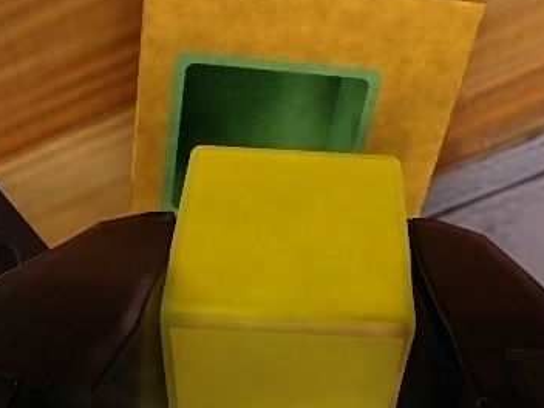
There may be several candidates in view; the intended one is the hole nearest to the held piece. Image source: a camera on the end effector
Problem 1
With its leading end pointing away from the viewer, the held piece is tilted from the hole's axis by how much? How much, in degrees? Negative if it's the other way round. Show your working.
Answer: Leading end at (292, 213)
20 mm back along its center line: (287, 322)
If it were straight, that would be at (310, 308)
The difference has a component of 12.1 px away from the viewer
At about 5.21 px/mm, that's 12.1 / 5.21 = 2.3 mm
Its tail end leans asin(2.3 / 20) = 7° that way, so its leading end points toward the viewer
Answer: -7

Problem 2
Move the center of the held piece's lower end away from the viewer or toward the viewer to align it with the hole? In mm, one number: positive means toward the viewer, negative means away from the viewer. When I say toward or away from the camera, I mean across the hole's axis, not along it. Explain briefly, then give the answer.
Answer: Leading end at (292, 213), hole at (267, 146)
Gap along the axis ≈ 22.2 mm
Pushed straight in, it lands at (278, 135)
Its miss has a component of 8.9 px toward the viewer
Scale that way ≈ 4.56 px/mm
Offset = 8.9 / 4.56 = 2.0 mm
Answer: -2.0

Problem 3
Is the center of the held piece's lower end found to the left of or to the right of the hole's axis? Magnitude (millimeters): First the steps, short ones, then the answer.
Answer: Leading end at (292, 213), hole at (267, 146)
Gap along the axis ≈ 22.2 mm
Pushed straight in, it lands at (278, 135)
Its miss has a component of 12.2 px to the right
Scale that way ≈ 5.52 px/mm
Offset = 12.2 / 5.52 = 2.2 mm
Answer: Right, 2.2 mm

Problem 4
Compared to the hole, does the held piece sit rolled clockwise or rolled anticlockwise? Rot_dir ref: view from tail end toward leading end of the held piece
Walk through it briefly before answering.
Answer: Across its leading end, its midline runs from (196, 208) to (388, 218)
Matched to the hole, that would run from (196, 199) to (386, 226)
So it's rolled about 7° anticlockwise
Answer: Anticlockwise

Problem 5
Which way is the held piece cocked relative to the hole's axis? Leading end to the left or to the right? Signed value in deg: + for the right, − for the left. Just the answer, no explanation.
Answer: 10
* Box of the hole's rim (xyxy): [170, 62, 370, 217]
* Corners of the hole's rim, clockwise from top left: (186, 62), (370, 79), (336, 217), (170, 208)
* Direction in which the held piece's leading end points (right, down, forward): [0.02, -0.64, 0.77]
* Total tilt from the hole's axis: 12 degrees
